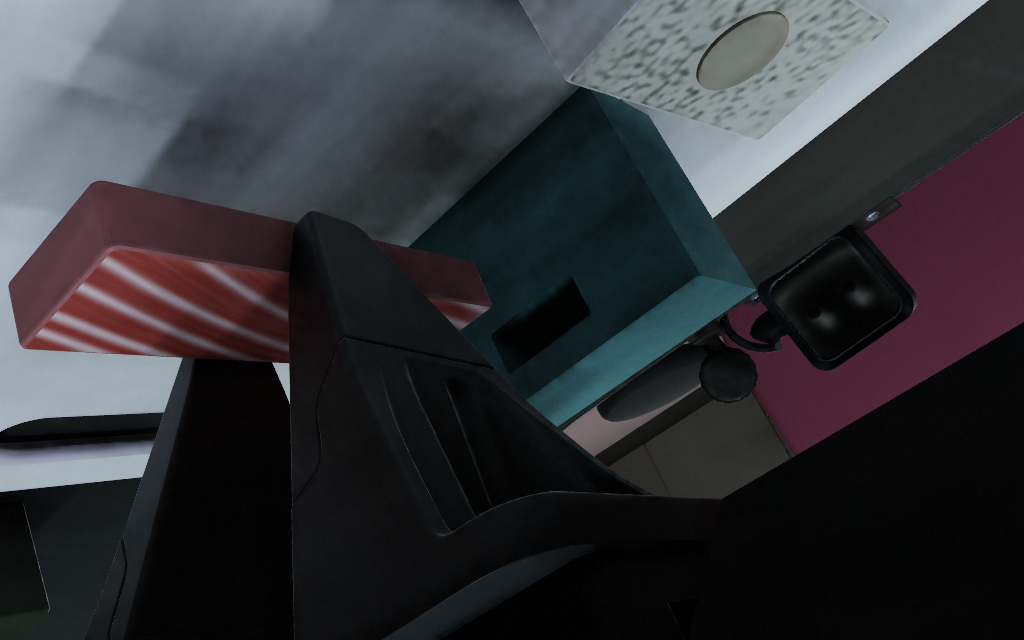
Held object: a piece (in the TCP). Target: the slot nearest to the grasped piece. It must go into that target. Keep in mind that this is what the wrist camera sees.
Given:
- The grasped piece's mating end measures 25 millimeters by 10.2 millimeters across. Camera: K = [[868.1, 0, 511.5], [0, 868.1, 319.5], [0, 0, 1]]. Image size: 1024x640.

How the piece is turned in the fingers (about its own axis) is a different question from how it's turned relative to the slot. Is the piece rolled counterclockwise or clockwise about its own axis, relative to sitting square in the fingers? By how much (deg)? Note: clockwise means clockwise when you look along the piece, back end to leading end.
clockwise, 3°

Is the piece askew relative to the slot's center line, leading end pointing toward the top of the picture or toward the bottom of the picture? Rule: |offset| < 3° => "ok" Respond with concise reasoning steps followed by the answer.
Leading end at [441, 317]
50 mm back along its center line: [223, 288]
If it were straight, that would be at [219, 293]
The difference has a component of 5.3 px toward the top of the picture
At about 6.66 px/mm, that's 5.3 / 6.66 = 0.8 mm
Its back end leans asin(0.8 / 50) = 1° that way, so its leading end points toward the bottom of the picture
Final answer: ok

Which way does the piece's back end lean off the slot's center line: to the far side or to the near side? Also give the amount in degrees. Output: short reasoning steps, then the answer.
If it were straight, the piece would be seen about 42° from end-on
It's seen about 41° from end-on
Its back end leans 42 - 41 = 1° to the near side, so its leading end points to the far side
Final answer: near side, 1°
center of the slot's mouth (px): [538, 324]
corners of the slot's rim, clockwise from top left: [490, 335], [569, 272], [591, 313], [509, 375]
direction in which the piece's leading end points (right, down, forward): [0.59, 0.08, 0.81]
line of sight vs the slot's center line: 36°
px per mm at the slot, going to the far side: 3.6
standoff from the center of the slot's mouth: 32.2 mm
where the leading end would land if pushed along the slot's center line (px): [536, 327]
